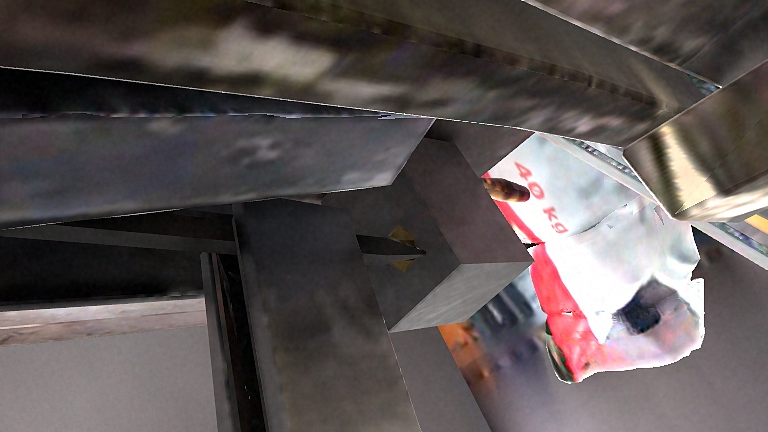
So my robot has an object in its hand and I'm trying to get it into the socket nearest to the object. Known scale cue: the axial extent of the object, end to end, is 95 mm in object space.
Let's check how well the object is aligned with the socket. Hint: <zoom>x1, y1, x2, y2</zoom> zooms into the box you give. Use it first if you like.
<zoom>320, 160, 490, 330</zoom>
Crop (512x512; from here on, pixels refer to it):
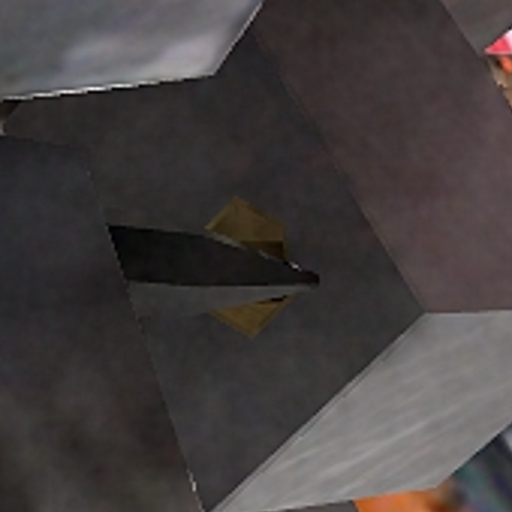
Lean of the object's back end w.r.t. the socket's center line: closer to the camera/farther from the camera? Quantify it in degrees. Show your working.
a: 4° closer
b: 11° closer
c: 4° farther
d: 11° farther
If it were straight, the object would be seen about 39° from end-on
It's seen about 50° from end-on
Its back end leans 50 - 39 = 11° farther from the camera, so its leading end points closer to the camera
Answer: d
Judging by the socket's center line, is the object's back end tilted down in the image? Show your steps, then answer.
Leading end at (317, 281)
10 mm back along its center line: (215, 271)
If it were straight, that would be at (232, 282)
The difference has a component of 11.8 px up in the image
At about 13.39 px/mm, that's 11.8 / 13.39 = 0.9 mm
Its back end leans asin(0.9 / 10) = 5° that way, so its leading end points down in the image
Answer: No
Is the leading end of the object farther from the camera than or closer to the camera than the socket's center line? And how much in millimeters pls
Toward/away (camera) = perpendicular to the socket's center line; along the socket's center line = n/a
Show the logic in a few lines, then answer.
Leading end at (317, 281), socket at (243, 267)
Gap along the axis ≈ 1.5 mm
Pushed straight in, it lands at (330, 281)
Its miss has a component of 86.5 px closer to the camera
Scale that way ≈ 9.52 px/mm
Offset = 86.5 / 9.52 = 9.1 mm
Answer: Closer, 9.1 mm
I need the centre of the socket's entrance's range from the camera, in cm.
16.5 cm
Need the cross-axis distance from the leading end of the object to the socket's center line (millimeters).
9.2 mm
